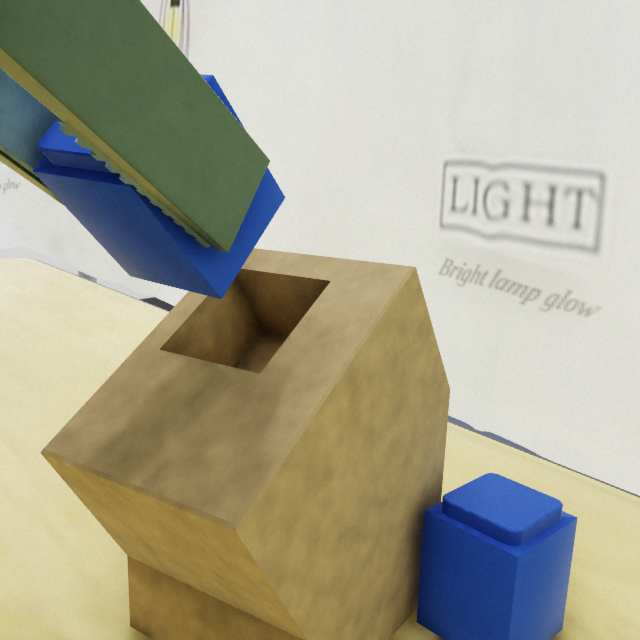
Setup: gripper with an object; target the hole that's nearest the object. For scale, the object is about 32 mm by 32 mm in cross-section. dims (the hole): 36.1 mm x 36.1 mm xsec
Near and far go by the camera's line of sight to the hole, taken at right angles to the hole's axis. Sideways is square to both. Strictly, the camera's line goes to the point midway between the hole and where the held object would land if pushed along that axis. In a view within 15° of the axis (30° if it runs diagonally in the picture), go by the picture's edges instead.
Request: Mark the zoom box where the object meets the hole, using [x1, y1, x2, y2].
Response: [50, 100, 440, 490]
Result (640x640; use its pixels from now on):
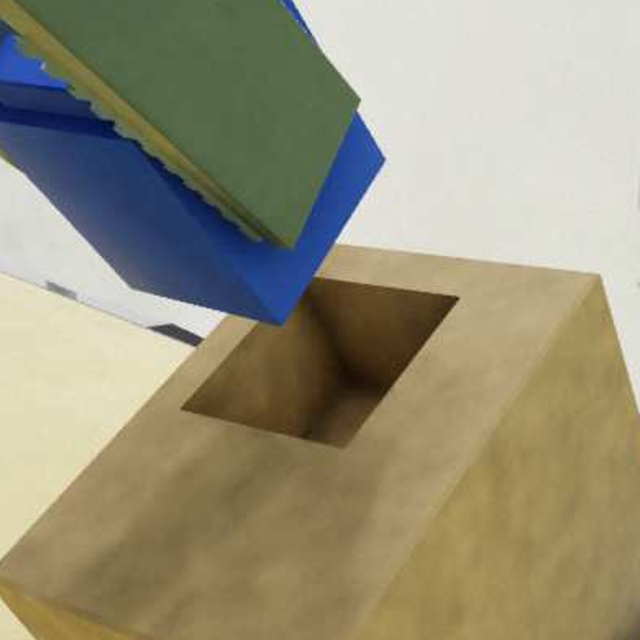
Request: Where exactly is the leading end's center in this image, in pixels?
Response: (257, 225)
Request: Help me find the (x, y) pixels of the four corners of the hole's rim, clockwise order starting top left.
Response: (300, 274), (461, 296), (344, 448), (179, 409)
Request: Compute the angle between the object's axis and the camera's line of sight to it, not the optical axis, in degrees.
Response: 51 degrees
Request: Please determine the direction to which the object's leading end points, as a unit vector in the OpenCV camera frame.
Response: [0.36, 0.55, 0.75]
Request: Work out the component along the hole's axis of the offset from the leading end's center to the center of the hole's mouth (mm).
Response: 27 mm
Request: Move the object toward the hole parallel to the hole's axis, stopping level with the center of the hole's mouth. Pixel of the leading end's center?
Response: (319, 352)
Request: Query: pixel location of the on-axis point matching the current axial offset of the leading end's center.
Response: (257, 226)
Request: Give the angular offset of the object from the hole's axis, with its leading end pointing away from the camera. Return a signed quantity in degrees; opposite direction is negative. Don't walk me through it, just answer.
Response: +10
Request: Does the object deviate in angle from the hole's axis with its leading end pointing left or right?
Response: Right
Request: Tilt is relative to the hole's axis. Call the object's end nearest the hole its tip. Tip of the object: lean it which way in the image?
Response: Left
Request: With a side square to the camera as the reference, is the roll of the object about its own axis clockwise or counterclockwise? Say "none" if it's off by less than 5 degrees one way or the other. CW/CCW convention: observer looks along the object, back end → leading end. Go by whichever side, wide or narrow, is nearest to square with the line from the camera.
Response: Counterclockwise
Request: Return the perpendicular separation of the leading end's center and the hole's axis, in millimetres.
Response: 0 mm
